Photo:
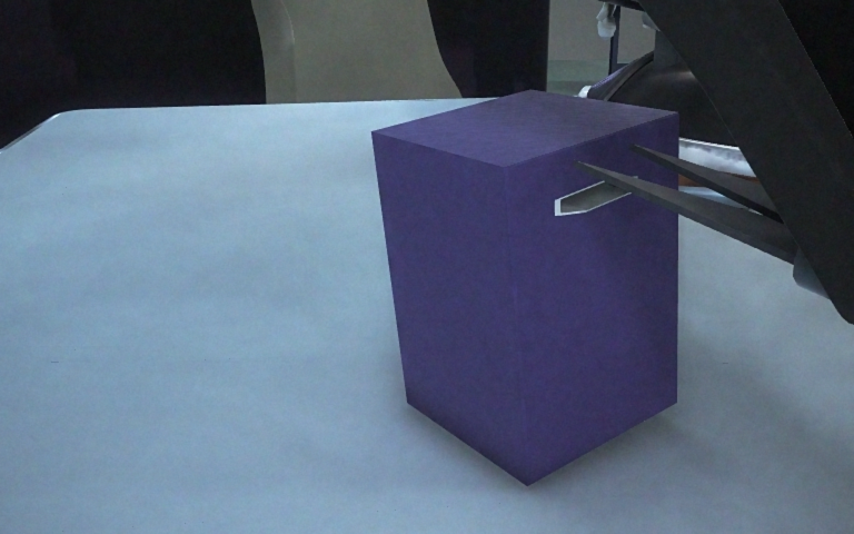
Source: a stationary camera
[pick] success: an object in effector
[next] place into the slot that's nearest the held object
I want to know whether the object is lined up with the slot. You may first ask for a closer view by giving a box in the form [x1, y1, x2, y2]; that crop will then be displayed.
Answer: [394, 0, 854, 460]
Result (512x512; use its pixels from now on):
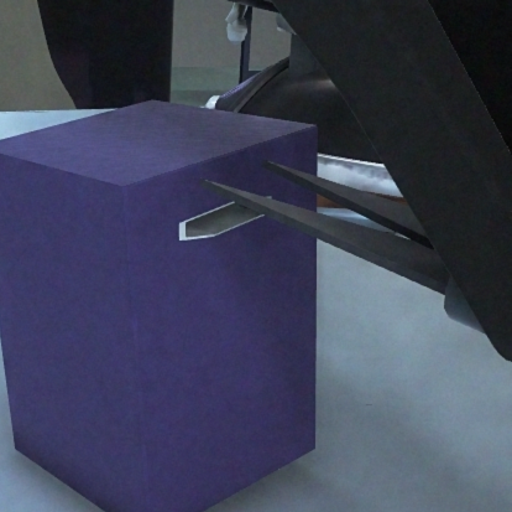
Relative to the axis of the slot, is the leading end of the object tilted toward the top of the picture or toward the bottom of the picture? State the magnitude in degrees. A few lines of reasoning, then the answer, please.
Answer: Leading end at [231, 172]
30 mm back along its center line: [406, 238]
If it were straight, that would be at [408, 211]
The difference has a component of 26.4 px toward the bottom of the picture
At about 8.23 px/mm, that's 26.4 / 8.23 = 3.2 mm
Its rear end leans asin(3.2 / 30) = 6° that way, so its leading end points toward the top of the picture
Answer: Up, 6°
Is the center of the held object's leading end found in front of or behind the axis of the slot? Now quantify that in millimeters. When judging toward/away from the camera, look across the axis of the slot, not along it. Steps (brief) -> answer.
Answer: Leading end at [231, 172], slot at [226, 217]
Gap along the axis ≈ 5.9 mm
Pushed straight in, it lands at [203, 166]
Its miss has a component of 36.1 px toward the viewer
Scale that way ≈ 4.5 px/mm
Offset = 36.1 / 4.5 = 8.0 mm
Answer: In front, 8.0 mm
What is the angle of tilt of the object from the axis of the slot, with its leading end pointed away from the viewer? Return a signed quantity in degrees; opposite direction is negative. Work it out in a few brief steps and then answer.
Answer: If it were straight, the object would be seen about 47° from end-on
It's seen about 50° from end-on
Its rear end leans 50 - 47 = 3° away from the viewer, so its leading end points toward the viewer
Answer: -3
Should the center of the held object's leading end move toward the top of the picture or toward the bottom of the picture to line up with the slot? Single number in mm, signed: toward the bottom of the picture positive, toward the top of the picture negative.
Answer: 6.8
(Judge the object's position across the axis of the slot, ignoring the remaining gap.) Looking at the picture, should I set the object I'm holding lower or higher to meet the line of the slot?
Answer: lower
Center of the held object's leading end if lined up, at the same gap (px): [254, 225]
